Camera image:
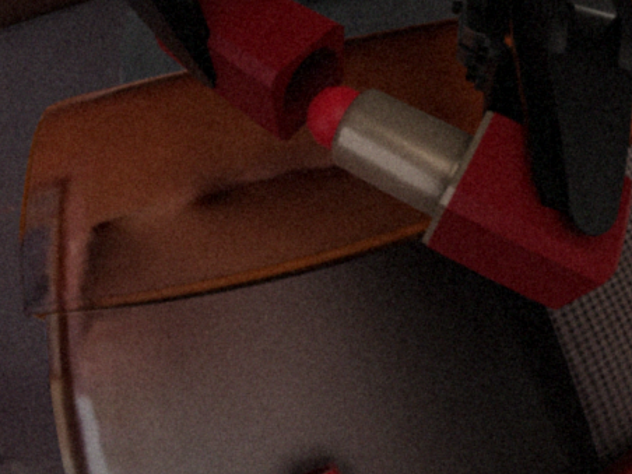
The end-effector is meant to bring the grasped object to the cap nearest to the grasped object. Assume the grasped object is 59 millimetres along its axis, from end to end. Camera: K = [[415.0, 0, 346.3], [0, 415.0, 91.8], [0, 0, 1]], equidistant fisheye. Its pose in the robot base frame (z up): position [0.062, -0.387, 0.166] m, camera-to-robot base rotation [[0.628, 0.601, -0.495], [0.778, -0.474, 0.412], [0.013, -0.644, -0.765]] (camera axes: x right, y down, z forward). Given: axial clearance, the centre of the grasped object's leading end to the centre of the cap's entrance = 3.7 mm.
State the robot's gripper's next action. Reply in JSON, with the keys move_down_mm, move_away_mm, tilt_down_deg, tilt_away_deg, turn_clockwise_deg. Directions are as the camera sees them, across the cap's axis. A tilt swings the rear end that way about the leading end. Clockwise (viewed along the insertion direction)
{"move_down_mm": -3.2, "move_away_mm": 1.7, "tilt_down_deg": 5, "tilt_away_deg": -2, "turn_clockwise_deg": 0}
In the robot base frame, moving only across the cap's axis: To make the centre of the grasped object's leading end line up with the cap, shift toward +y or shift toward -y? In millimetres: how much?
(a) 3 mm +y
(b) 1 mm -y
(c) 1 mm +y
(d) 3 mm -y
a
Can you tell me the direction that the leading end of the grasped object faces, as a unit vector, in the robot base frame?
[-0.95, -0.31, -0.01]
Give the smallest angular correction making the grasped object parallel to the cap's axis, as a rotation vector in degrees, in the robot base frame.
[0, 1, -5]
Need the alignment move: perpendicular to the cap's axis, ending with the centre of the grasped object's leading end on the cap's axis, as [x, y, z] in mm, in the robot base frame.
[-0.8, 3.5, 0.2]
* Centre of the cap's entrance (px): (311,84)
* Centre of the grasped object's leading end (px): (314,105)
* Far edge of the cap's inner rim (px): (326,94)
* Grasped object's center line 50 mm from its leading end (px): (558,229)
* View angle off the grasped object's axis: 66.2°
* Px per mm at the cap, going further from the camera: 2.3
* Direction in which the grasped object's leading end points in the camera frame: [-0.84, -0.41, 0.35]
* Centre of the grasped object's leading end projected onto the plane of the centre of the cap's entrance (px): (299,95)
